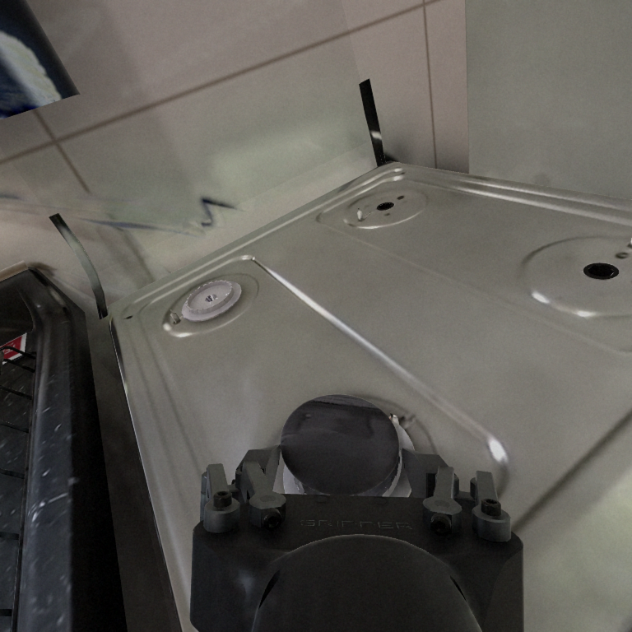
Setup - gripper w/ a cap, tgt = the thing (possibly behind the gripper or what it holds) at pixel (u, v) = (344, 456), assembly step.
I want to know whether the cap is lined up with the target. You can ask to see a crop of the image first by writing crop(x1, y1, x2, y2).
crop(270, 360, 460, 550)
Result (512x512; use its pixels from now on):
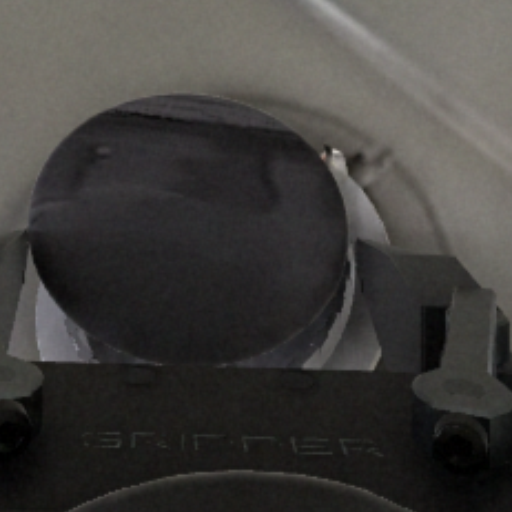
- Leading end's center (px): [187, 219]
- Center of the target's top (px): [201, 260]
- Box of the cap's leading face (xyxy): [29, 105, 346, 369]
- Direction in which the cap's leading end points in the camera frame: [0.01, 0.85, 0.52]
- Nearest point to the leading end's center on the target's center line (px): [190, 234]
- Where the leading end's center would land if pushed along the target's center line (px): [198, 246]
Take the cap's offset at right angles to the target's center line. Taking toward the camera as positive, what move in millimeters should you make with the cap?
4 mm
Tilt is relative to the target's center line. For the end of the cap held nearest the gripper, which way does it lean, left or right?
right
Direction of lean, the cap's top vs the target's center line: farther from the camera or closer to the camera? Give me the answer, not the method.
Farther
